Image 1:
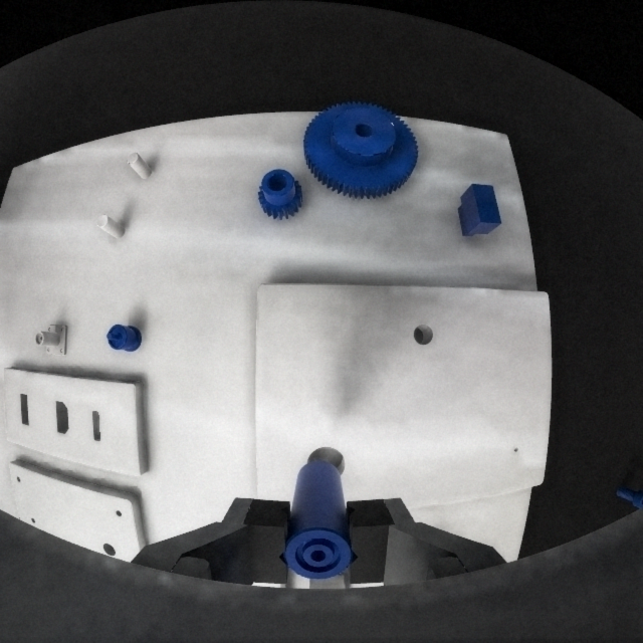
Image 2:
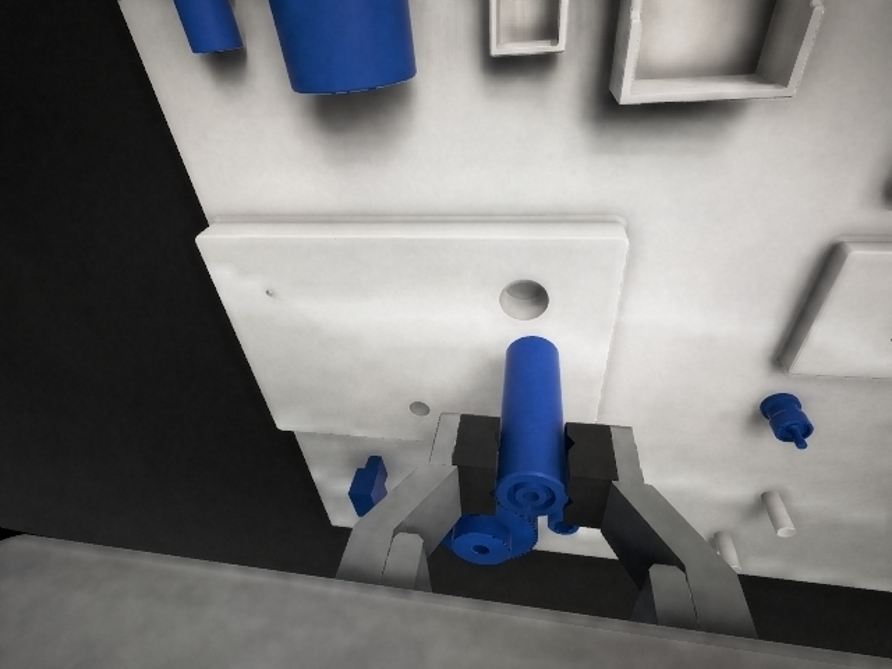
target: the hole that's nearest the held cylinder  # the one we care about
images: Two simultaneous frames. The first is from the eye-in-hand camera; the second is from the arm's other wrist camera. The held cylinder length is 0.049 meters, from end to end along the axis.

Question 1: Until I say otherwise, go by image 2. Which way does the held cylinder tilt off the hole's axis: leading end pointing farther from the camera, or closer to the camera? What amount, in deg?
farther, 1°

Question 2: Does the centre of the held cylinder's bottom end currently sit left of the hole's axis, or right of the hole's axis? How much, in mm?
right, 3.3 mm

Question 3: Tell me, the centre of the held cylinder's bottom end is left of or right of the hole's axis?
right

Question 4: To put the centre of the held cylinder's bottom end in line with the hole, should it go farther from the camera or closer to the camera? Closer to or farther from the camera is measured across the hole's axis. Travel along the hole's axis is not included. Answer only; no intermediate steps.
closer
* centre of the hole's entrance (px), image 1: (326, 464)
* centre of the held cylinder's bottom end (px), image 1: (318, 480)
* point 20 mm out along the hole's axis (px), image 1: (327, 480)
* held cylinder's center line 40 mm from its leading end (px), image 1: (318, 536)
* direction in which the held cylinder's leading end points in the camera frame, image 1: [0.00, 0.09, 1.00]
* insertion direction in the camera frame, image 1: [-0.01, 0.11, 0.99]
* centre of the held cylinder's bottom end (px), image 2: (532, 356)
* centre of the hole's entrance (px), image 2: (523, 301)
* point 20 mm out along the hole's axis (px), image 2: (522, 336)
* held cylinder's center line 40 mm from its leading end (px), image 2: (531, 462)
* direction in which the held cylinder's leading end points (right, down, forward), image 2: [0.16, -0.59, 0.79]
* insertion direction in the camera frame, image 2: [0.16, -0.61, 0.78]
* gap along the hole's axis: 26.4 mm
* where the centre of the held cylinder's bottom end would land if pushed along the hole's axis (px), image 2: (533, 307)
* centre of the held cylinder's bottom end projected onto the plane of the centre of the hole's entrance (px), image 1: (318, 459)

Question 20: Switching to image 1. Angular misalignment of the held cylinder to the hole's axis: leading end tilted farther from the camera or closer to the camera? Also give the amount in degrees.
closer, 1°
